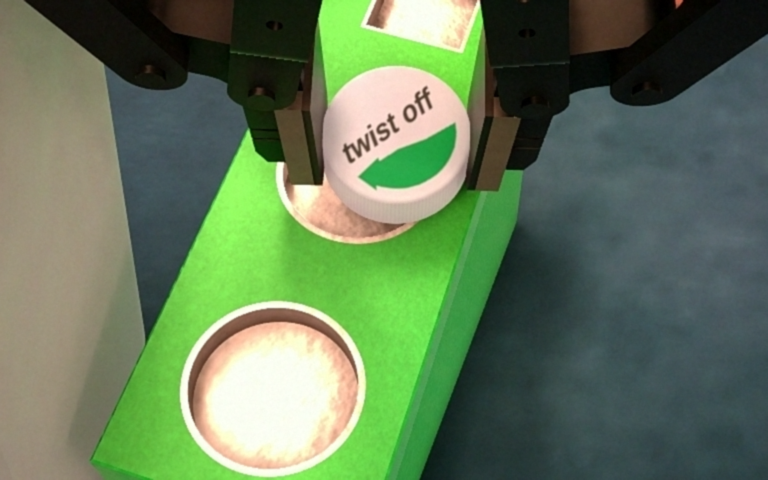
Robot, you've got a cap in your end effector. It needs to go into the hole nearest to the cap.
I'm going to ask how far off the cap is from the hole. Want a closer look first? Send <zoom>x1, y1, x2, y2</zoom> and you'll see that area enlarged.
<zoom>190, 0, 600, 410</zoom>
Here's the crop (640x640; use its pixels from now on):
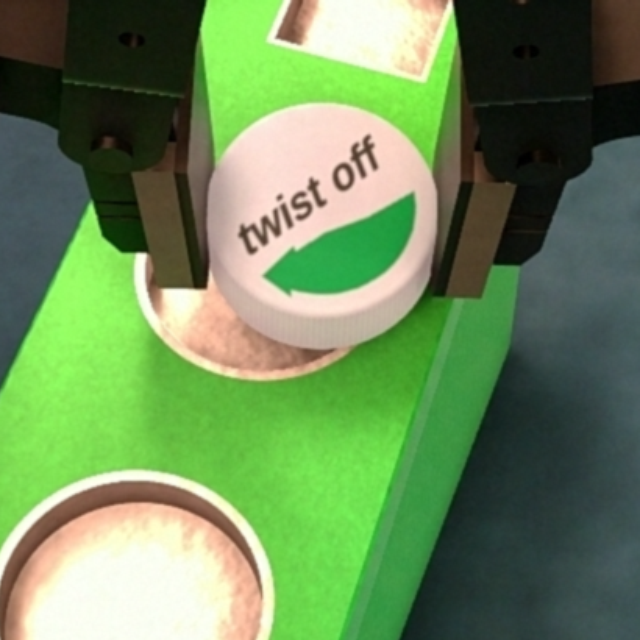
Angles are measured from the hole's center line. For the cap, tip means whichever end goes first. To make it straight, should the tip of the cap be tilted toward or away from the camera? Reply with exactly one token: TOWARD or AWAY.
TOWARD
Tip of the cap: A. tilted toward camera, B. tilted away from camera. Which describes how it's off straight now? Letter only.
B
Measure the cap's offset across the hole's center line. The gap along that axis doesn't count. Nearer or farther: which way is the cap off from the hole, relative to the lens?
Farther
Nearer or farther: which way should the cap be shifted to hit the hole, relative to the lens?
Nearer
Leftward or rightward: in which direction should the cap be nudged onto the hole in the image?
Leftward
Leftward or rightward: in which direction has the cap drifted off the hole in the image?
Rightward
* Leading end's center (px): (321, 240)
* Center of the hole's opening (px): (262, 268)
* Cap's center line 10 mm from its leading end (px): (322, 213)
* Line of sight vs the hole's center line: 33°
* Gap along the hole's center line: 4.9 mm
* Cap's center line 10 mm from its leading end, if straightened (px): (322, 199)
